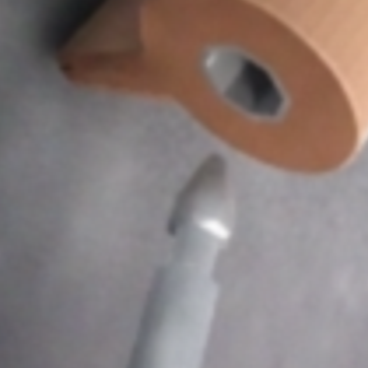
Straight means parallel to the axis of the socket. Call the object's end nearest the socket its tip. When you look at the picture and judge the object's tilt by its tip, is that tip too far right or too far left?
The tip is too far left.

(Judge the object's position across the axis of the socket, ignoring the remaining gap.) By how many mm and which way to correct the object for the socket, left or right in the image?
3.1 mm left

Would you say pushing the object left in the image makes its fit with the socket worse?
No

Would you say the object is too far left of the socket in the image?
No

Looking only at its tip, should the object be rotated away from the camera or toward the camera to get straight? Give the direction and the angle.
Toward the camera, 15°

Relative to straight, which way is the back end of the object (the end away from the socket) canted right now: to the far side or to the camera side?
Camera side

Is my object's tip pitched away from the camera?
Yes.
